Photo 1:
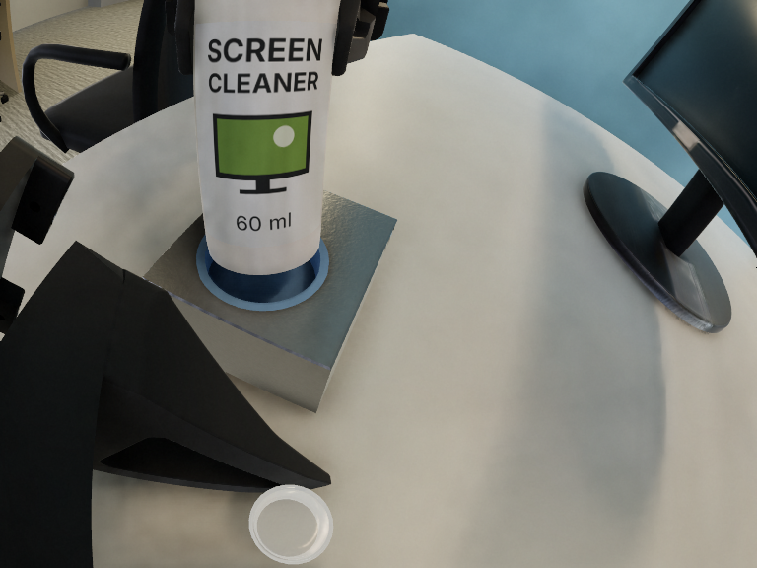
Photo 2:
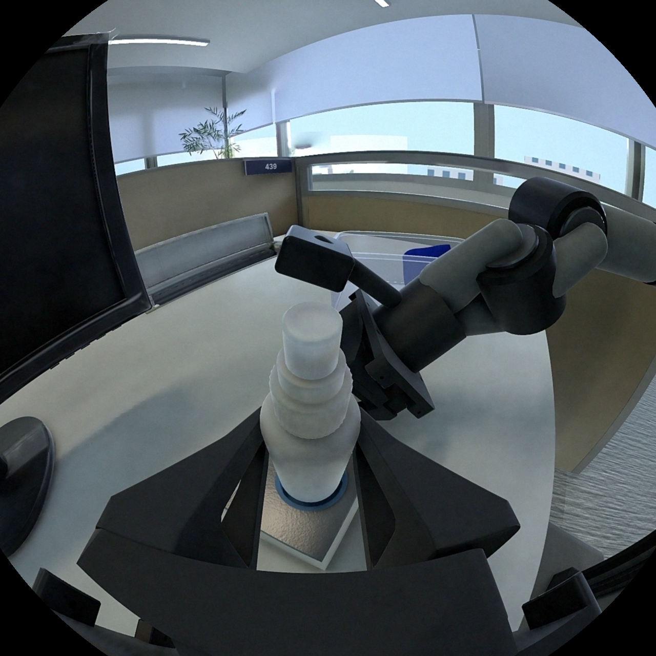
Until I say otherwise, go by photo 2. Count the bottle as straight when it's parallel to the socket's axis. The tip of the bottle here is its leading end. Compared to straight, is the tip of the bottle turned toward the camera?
No
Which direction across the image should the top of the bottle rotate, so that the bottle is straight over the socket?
Left
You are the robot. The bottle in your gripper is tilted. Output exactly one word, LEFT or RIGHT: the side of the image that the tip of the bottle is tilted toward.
LEFT
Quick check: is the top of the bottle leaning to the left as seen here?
No.
